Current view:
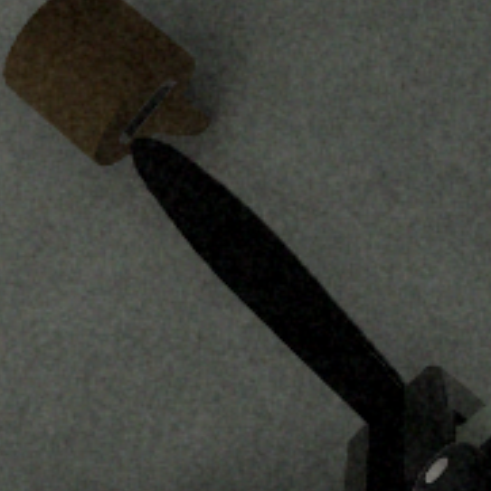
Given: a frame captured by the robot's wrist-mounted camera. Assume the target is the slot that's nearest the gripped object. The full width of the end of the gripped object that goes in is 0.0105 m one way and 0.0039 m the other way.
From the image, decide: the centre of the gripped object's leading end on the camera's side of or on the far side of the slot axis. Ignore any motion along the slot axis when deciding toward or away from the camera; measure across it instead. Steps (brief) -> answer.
Leading end at (134, 140), slot at (145, 111)
Gap along the axis ≈ 3.5 mm
Pushed straight in, it lands at (121, 129)
Its miss has a component of 7.0 px towards the camera
Scale that way ≈ 1.63 px/mm
Offset = 7.0 / 1.63 = 4.3 mm
So: camera's side
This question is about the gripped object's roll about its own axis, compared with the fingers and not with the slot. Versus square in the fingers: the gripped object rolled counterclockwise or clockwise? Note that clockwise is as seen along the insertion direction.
clockwise
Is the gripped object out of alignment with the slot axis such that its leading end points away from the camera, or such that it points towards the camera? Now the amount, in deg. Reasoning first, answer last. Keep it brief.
If it were straight, the gripped object would be seen about 72° from end-on
It's seen about 73° from end-on
Its tail end leans 73 - 72 = 1° away from the camera, so its leading end points towards the camera
So: 1° towards
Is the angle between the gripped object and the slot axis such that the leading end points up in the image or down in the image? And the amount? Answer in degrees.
4° up
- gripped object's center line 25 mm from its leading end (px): (225, 232)
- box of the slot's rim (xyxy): [123, 86, 170, 137]
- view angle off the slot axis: 72°
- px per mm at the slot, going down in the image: 5.3
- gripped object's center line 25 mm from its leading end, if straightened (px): (232, 225)
